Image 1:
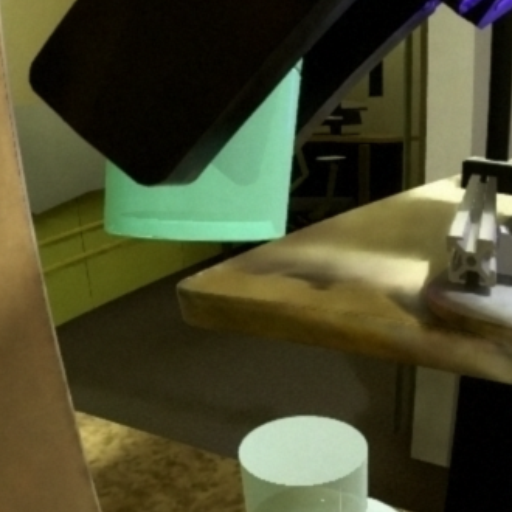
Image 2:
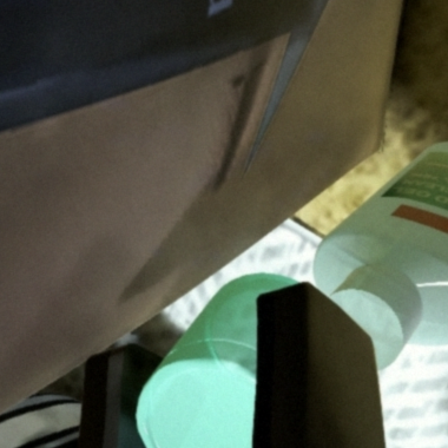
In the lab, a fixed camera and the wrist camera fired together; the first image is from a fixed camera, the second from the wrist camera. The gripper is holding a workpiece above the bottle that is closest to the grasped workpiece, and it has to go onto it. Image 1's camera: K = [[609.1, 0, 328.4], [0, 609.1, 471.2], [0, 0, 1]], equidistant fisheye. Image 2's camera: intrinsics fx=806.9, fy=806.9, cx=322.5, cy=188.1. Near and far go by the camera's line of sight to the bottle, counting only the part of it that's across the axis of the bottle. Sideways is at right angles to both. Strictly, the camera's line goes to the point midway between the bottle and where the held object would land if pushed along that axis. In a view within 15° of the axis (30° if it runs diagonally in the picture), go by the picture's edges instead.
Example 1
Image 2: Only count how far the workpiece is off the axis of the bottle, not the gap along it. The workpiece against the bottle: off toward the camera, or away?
toward the camera
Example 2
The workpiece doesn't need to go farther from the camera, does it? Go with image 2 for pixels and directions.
Yes, it does.
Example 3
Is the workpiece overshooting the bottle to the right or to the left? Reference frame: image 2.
left
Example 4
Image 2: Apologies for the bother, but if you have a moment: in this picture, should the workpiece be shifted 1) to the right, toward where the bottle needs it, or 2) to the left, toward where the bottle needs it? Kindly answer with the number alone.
1
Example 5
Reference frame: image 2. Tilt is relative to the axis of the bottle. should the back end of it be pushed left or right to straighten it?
left
